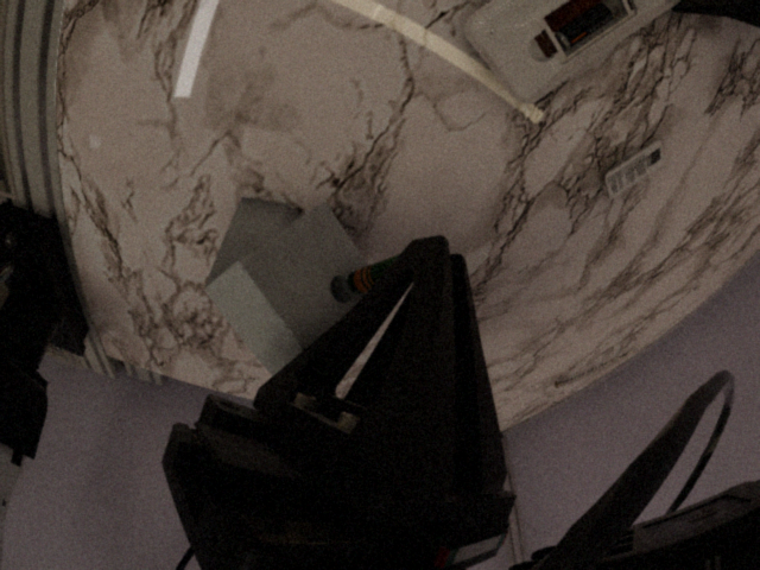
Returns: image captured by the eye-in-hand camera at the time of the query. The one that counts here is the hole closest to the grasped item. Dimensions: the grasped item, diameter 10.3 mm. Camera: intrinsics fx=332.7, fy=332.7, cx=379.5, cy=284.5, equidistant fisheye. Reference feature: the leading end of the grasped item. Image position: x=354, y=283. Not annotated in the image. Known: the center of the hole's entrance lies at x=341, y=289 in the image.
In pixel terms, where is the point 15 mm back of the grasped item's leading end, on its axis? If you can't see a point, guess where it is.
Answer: x=379, y=274

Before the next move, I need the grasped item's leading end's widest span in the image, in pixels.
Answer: 24 px

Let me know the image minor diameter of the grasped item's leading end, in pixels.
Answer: 17 px

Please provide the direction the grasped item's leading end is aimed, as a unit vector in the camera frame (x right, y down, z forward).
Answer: [-0.72, 0.23, 0.65]

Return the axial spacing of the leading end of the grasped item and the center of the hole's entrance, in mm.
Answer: 1 mm

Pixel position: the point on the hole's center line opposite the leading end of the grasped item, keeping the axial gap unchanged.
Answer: x=343, y=288

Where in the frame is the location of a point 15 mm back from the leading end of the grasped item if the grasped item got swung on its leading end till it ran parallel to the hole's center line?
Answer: x=379, y=274

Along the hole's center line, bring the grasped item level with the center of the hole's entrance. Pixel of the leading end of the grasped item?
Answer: x=352, y=284

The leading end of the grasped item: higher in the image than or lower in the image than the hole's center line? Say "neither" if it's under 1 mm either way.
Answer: neither

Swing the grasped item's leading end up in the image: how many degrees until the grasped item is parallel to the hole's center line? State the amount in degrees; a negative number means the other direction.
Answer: -1

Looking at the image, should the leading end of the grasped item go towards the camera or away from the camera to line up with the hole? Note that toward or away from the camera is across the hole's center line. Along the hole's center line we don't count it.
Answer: towards

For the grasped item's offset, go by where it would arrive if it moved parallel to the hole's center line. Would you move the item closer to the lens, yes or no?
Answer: Yes
